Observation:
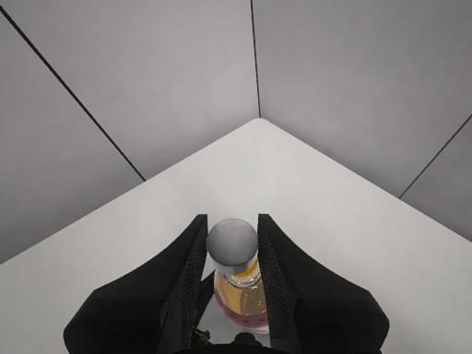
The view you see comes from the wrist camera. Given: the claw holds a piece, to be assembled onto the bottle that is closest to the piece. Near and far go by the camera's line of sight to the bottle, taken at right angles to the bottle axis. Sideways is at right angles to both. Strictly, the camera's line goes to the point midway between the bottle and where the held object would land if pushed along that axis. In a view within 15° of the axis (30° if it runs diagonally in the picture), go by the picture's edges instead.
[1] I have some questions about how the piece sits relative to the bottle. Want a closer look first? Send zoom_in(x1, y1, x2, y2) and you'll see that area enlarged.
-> zoom_in(190, 210, 290, 310)
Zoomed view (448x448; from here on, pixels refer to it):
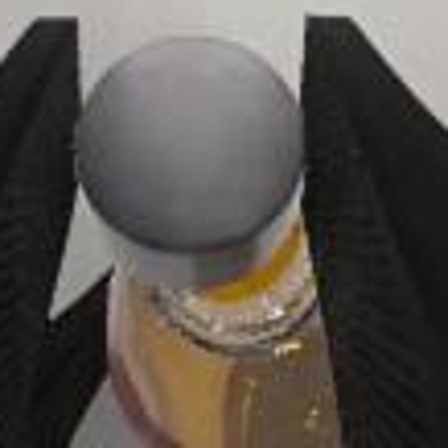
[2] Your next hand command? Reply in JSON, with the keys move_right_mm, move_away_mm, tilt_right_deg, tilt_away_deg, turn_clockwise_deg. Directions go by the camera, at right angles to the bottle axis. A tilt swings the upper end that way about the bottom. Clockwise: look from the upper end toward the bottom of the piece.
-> {"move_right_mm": 2.2, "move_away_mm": -4.4, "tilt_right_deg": -10, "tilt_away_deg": -3, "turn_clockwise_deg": 0}
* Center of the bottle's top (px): (226, 212)
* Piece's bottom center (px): (192, 177)
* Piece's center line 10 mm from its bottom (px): (190, 140)
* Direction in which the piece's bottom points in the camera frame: [0.01, 0.73, 0.69]
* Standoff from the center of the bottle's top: 6 mm
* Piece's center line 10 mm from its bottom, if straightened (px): (179, 149)
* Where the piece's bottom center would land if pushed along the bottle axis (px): (199, 191)
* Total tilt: 10.8°
